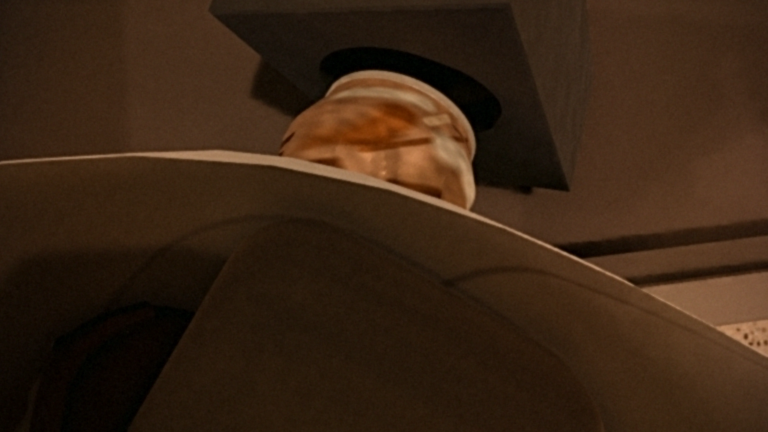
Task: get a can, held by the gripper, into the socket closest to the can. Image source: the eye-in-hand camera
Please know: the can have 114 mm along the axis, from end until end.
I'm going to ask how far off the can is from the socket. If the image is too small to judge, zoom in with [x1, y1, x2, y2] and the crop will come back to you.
[150, 0, 540, 390]
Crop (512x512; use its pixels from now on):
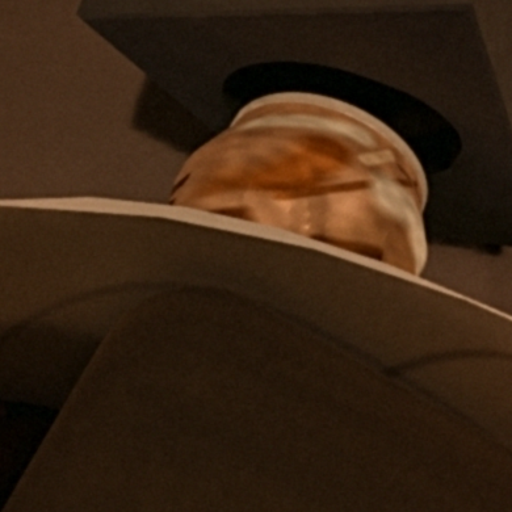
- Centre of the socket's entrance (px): (339, 128)
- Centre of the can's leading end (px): (326, 171)
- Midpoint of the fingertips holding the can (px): (248, 336)
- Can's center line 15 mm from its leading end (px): (306, 215)
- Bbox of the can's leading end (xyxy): [230, 90, 427, 235]
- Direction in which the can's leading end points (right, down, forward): [0.34, -0.82, 0.46]
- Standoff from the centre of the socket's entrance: 13.9 mm
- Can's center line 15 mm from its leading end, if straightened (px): (311, 224)
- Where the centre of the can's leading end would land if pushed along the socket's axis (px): (339, 123)
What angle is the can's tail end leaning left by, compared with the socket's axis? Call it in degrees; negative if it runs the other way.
7
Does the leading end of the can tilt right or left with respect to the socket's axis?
Right
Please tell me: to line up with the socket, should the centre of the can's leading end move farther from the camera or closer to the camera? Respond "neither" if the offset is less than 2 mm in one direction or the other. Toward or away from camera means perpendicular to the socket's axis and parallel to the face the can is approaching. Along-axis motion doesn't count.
Farther
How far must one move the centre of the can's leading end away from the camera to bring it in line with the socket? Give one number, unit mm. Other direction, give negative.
3.3
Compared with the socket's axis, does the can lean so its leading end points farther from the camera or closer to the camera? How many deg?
Farther, 19 deg
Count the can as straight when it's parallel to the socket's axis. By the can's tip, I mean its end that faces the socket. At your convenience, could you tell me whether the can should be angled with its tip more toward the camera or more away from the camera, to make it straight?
Toward
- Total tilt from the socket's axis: 20 deg
